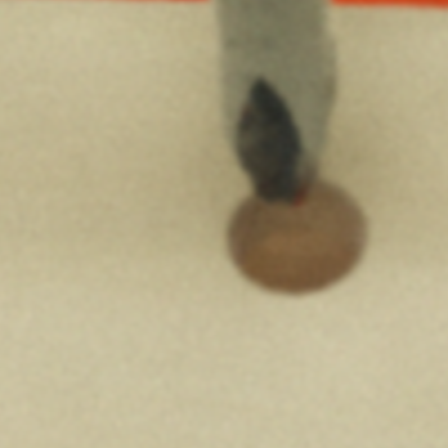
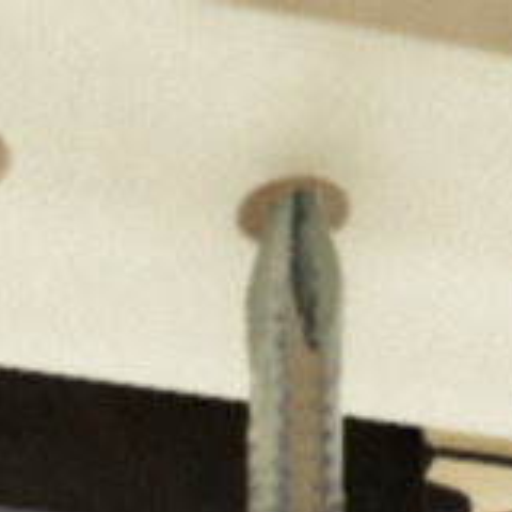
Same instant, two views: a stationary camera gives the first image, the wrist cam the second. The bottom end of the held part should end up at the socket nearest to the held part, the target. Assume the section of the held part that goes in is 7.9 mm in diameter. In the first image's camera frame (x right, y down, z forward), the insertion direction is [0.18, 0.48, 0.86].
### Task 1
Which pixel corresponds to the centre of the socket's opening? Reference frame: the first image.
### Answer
[296, 235]

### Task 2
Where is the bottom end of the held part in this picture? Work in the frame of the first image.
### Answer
[285, 189]

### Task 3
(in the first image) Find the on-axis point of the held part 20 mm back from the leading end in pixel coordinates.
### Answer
[275, 57]

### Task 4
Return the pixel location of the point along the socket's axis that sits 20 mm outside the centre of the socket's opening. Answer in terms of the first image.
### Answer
[288, 109]

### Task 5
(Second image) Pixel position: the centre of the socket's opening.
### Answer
[292, 214]

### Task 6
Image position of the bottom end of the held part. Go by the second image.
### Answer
[295, 196]

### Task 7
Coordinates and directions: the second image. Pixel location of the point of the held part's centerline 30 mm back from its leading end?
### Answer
[295, 435]

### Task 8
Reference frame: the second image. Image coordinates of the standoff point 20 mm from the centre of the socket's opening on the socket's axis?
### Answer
[292, 369]

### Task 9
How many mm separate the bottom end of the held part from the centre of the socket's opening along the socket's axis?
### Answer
1 mm

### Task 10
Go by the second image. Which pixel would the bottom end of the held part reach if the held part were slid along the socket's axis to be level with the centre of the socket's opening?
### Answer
[295, 188]

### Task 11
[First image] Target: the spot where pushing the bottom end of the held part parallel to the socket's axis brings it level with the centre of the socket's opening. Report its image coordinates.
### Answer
[285, 195]

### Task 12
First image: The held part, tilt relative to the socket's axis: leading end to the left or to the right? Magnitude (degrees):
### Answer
right, 0.2 deg

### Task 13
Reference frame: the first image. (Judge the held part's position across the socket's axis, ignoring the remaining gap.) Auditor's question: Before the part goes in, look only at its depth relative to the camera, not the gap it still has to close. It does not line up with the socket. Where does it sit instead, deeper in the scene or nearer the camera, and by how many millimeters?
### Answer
Deeper in the scene, 5 mm

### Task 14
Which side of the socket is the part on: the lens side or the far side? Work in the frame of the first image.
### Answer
the far side
